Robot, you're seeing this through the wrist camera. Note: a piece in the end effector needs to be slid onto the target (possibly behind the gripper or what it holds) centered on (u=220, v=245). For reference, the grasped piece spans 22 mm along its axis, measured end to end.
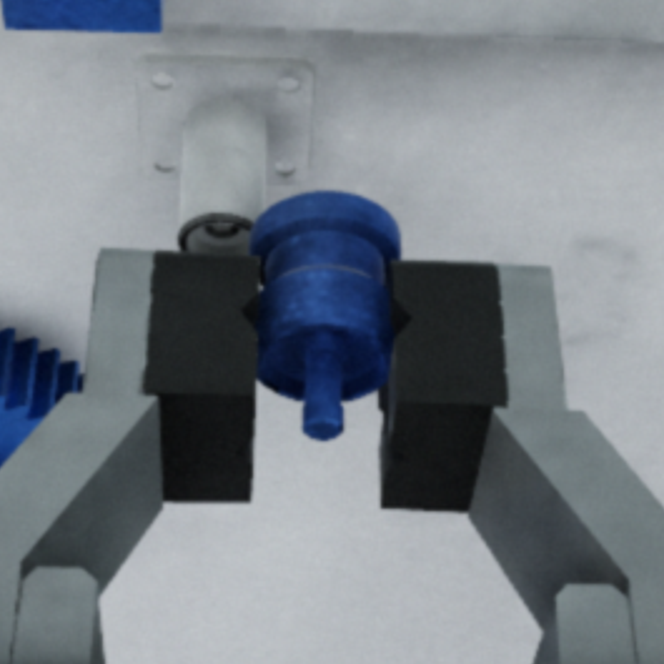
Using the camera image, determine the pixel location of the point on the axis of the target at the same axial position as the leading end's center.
[220, 246]
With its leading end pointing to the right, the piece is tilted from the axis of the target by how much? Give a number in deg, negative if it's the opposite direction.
0
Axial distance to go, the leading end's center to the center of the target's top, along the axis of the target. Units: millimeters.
0 mm
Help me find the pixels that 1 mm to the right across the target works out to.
10.5
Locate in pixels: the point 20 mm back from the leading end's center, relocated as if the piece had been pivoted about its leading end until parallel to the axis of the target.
[325, 412]
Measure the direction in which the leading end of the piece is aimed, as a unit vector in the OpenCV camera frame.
[0.00, -0.79, 0.62]
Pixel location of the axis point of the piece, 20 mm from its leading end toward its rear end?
[324, 411]
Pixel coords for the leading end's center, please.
[324, 235]
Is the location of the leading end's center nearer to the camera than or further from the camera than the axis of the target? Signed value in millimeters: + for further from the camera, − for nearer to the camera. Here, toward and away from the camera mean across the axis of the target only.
-2
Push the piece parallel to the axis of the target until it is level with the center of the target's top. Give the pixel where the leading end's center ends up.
[324, 235]
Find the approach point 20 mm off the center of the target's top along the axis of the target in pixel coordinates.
[213, 421]
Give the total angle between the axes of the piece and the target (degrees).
0°
